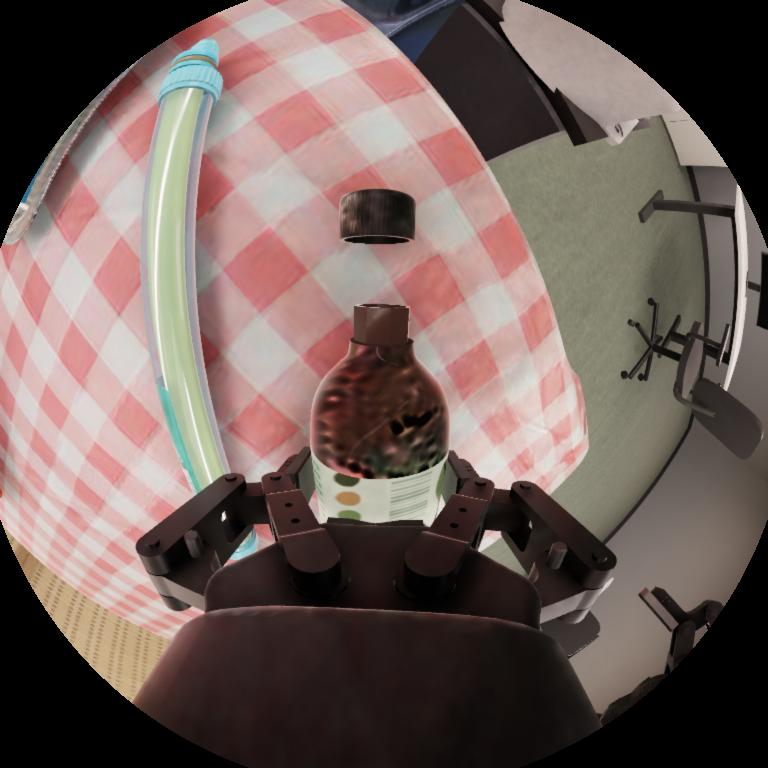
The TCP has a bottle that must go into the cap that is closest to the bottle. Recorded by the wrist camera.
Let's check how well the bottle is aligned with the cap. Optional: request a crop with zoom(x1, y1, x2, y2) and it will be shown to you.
zoom(270, 180, 570, 480)
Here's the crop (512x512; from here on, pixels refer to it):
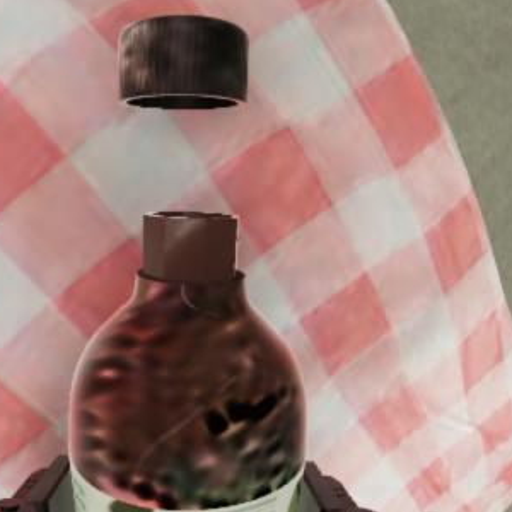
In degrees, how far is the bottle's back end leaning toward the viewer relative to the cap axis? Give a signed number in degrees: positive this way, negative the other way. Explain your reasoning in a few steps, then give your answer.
If it were straight, the bottle would be seen about 96° from end-on
It's seen about 94° from end-on
Its back end leans 96 - 94 = 2° toward the viewer, so its leading end points away from the viewer
Answer: 2
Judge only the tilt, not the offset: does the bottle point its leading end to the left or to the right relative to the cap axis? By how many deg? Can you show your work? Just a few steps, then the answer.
Leading end at (192,214)
50 mm back along its center line: (187,405)
If it were straight, that would be at (189,402)
The difference has a component of 1.8 px to the left
At about 3.72 px/mm, that's 1.8 / 3.72 = 0.5 mm
Its back end leans asin(0.5 / 50) = 1° that way, so its leading end points to the right
Answer: 1° right
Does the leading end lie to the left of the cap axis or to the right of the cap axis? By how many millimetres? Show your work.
Leading end at (192,214), cap at (182,102)
Gap along the axis ≈ 26.1 mm
Pushed straight in, it lands at (194,105)
Its miss has a component of 11.8 px to the right
Scale that way ≈ 4.44 px/mm
Offset = 11.8 / 4.44 = 2.7 mm
Answer: 2.7 mm right
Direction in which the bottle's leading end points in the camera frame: [0.03, -0.94, -0.34]
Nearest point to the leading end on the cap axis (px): (180,216)
